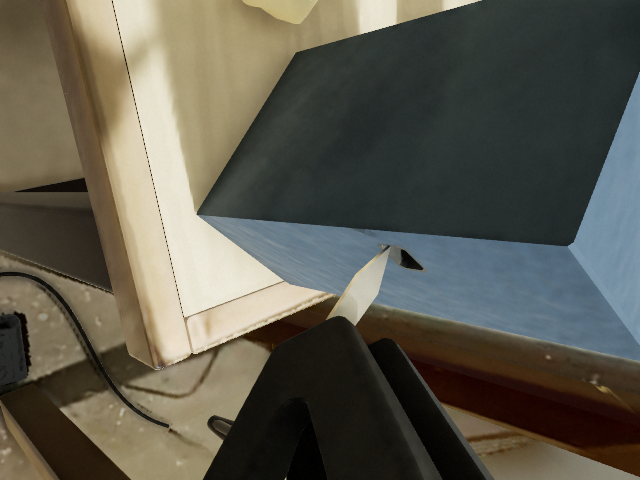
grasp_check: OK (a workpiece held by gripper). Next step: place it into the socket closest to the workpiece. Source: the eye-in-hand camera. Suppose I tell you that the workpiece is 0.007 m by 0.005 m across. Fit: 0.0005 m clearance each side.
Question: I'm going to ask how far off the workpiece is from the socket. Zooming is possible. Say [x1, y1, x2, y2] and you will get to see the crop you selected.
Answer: [340, 190, 490, 340]
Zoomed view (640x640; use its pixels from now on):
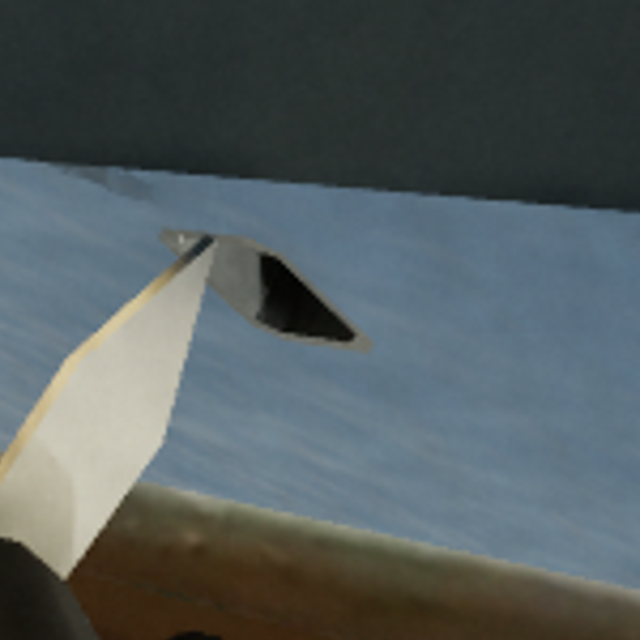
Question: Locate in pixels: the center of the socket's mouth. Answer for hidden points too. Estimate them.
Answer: (266,290)
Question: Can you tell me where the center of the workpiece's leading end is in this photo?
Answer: (212,238)
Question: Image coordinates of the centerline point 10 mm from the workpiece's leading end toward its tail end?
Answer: (83,436)
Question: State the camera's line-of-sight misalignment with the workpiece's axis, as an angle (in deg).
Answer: 72°
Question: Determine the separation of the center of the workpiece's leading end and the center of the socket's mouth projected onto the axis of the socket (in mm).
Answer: 0.9 mm
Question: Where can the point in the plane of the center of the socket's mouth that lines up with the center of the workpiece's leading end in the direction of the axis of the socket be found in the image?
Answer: (222,218)
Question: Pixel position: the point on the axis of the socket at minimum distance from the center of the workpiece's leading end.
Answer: (257,309)
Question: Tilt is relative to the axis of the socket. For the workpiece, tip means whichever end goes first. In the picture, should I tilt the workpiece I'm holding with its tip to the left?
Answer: Yes
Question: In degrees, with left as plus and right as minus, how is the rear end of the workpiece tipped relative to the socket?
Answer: +6°
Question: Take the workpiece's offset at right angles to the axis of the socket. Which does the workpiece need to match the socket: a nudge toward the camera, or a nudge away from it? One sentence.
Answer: It needs a nudge away from the camera.
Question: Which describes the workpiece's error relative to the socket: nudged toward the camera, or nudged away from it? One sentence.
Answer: It's nudged toward the camera.
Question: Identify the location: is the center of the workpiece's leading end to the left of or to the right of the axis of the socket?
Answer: Left
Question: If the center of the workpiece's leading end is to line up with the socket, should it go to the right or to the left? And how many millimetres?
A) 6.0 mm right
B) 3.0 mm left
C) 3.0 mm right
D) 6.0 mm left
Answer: C
